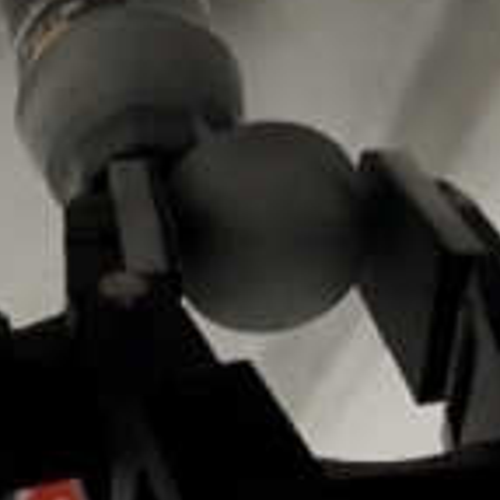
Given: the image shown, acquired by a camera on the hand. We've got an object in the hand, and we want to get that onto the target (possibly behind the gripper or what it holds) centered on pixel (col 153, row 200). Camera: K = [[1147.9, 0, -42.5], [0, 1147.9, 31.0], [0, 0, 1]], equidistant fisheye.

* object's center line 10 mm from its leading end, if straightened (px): (276, 264)
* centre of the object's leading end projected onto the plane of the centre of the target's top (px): (247, 176)
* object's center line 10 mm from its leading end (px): (273, 253)
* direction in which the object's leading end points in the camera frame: [0.05, -0.38, 0.92]
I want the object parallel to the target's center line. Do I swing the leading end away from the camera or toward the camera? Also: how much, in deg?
13° toward
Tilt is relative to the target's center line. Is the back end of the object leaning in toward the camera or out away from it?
toward
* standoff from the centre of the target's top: 8.7 mm
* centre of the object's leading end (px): (260, 216)
